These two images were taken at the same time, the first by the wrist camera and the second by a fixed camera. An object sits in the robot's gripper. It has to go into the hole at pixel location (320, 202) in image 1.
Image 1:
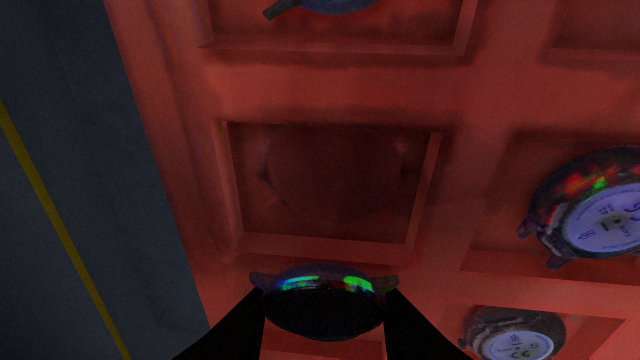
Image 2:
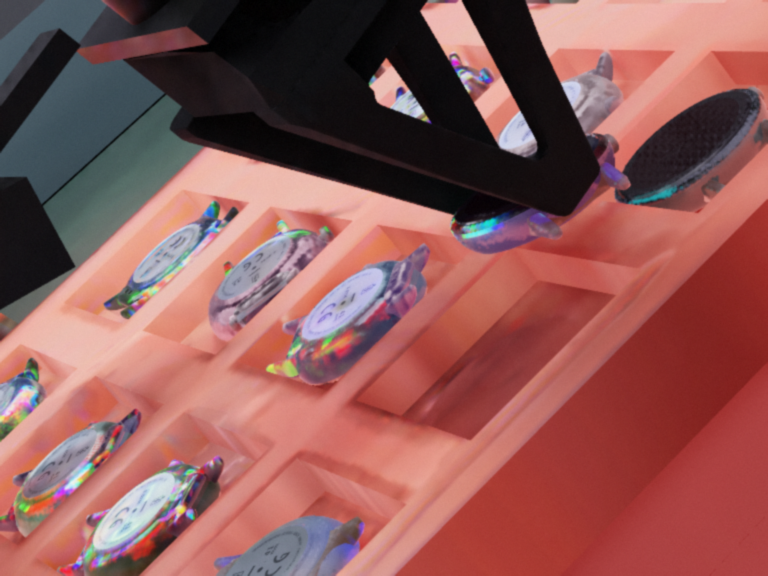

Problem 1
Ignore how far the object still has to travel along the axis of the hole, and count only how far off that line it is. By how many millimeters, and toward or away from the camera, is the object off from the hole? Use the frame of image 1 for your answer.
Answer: 29.6 mm away from the camera.
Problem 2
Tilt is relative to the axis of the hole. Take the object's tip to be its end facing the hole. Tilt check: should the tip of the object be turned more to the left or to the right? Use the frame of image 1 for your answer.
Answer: right
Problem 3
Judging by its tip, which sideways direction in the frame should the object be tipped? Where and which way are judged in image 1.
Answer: Right
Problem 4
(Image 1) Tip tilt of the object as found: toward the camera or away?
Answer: As found, the tip is tilted 9° toward the camera.
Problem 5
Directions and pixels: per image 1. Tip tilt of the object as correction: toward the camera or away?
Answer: As correction, the tip should be tilted 9° away from the camera.
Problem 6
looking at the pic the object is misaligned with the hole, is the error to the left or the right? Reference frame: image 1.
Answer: to the right
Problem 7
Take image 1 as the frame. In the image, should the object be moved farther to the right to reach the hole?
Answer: No
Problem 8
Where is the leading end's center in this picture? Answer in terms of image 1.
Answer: (324, 286)
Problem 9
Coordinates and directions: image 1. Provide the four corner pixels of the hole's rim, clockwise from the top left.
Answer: (207, 118), (443, 131), (409, 267), (234, 251)
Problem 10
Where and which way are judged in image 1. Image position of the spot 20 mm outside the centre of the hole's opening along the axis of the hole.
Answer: (312, 244)
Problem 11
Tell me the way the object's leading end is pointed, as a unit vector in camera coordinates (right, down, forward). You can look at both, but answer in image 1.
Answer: [0.05, -0.69, 0.73]
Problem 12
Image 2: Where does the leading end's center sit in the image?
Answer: (548, 216)
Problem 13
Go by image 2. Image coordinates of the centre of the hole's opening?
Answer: (493, 338)
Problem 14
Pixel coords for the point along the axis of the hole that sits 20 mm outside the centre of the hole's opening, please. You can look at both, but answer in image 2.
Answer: (442, 276)
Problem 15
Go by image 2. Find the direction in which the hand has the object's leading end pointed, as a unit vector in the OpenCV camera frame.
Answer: [0.51, 0.83, 0.23]
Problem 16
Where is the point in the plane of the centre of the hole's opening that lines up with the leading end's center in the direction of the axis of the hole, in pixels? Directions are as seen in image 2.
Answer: (574, 249)
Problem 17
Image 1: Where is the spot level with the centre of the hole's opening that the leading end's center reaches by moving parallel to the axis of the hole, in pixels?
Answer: (327, 263)
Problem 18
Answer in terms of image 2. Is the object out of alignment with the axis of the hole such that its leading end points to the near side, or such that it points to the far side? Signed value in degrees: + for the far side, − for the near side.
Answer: -6
